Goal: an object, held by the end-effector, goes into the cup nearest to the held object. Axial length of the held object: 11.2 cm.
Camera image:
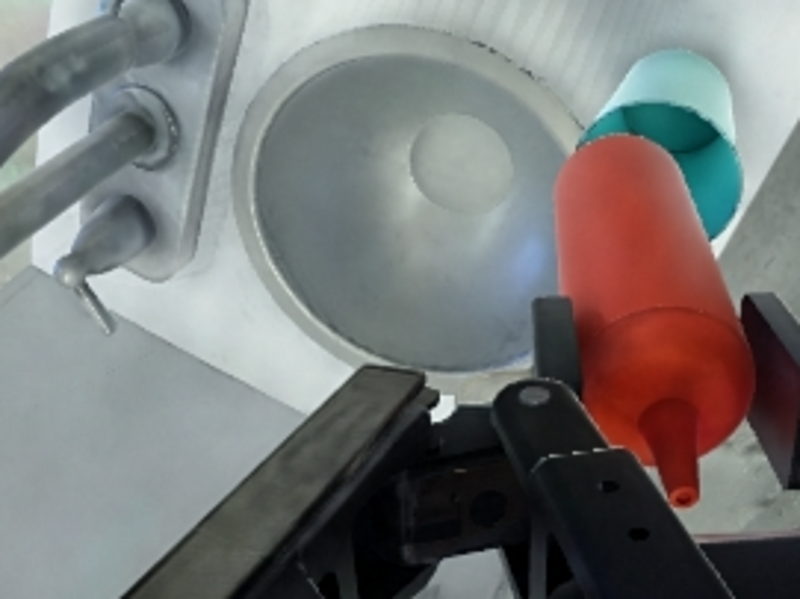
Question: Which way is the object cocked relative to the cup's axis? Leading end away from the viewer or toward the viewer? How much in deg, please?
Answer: 4 deg away
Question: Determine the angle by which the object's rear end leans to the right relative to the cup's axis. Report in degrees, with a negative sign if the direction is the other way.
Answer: 13
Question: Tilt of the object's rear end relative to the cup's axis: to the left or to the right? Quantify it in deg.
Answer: 13 deg right
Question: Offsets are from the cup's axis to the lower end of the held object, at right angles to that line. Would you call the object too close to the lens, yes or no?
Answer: Yes
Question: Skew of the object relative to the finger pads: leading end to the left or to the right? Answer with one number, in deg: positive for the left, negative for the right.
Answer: -1
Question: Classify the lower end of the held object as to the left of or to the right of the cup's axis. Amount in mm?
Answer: 9 mm left
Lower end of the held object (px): (619, 193)
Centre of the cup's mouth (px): (656, 181)
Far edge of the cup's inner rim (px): (635, 251)
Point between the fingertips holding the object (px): (652, 339)
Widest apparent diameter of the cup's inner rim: 166 px
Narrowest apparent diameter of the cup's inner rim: 149 px
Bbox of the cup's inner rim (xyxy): [574, 103, 739, 254]
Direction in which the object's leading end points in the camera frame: [0.02, -0.46, 0.89]
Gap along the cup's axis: 19 mm
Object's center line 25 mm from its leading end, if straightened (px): (604, 237)
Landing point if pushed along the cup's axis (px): (628, 164)
